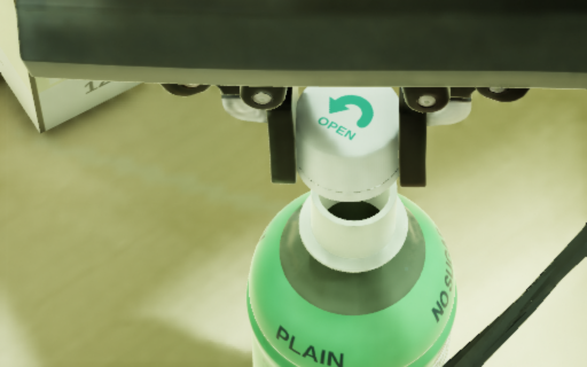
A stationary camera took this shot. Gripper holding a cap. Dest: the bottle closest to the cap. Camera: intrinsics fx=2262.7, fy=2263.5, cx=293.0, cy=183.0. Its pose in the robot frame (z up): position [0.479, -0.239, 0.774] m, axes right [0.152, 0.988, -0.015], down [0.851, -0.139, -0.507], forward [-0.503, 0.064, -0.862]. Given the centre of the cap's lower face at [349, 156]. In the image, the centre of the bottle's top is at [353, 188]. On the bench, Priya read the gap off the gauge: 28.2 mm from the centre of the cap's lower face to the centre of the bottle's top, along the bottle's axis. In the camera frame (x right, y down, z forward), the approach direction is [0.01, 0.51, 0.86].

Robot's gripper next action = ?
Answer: Tilt the cap's tail end 4 degrees toward the camera, pivoting on its lower end. Shift the cap 1 mm right and 6 mm away from the camera. Then slide it straight on.

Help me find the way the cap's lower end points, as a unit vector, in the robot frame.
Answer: [0.07, 0.01, -1.00]

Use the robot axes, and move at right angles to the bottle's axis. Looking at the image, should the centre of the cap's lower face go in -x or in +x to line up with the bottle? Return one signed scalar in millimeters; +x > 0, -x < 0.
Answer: -6

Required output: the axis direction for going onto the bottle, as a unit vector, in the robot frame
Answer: [0.00, 0.00, -1.00]

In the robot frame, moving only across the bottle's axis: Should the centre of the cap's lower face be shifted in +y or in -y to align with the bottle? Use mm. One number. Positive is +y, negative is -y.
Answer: 2

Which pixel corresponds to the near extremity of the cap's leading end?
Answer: [348, 202]

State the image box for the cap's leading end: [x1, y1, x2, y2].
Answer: [294, 112, 404, 202]

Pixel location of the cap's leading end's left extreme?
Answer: [294, 156]

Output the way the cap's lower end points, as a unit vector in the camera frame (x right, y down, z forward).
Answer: [0.04, 0.56, 0.83]

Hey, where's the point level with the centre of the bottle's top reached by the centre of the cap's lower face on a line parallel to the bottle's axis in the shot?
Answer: [348, 207]

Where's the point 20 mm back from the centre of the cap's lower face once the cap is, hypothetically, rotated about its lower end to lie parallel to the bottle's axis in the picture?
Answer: [350, 118]

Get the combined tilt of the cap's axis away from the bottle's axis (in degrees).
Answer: 4 degrees
